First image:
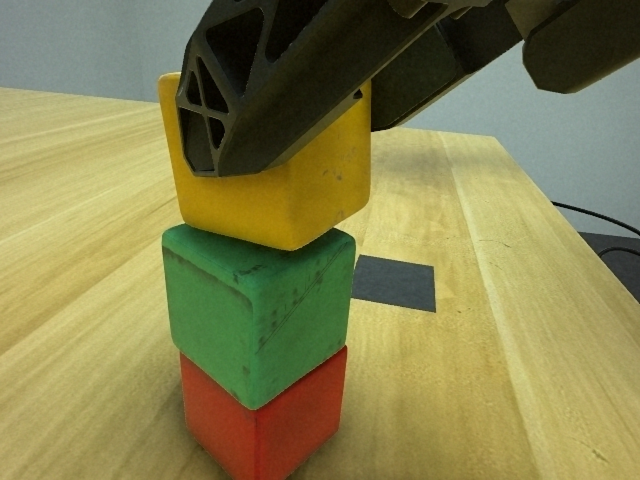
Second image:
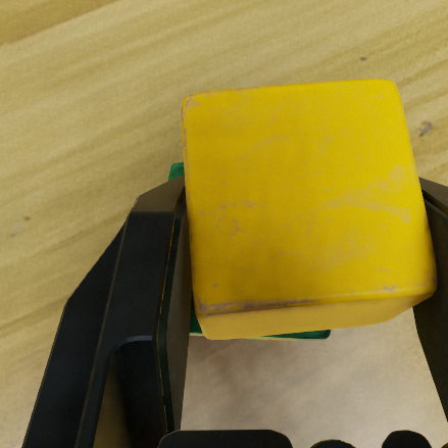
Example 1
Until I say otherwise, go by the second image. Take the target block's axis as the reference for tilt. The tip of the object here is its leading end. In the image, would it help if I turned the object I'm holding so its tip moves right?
No

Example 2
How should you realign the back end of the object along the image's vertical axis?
Tilt it down

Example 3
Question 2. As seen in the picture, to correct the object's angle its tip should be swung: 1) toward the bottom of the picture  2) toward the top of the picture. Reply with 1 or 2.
2

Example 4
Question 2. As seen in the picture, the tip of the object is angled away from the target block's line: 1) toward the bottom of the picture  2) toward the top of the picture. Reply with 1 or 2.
1

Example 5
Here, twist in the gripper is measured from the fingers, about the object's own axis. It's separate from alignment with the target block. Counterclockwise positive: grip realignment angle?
-5°

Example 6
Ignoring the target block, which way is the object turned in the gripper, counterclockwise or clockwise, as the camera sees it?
It's turned counterclockwise in the gripper.

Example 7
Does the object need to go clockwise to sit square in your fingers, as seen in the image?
Yes

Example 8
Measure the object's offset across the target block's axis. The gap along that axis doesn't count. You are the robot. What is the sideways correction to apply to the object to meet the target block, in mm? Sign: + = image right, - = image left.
-8 mm

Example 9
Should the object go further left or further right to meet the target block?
left

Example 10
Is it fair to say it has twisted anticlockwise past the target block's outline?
Yes

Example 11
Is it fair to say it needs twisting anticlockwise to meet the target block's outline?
No
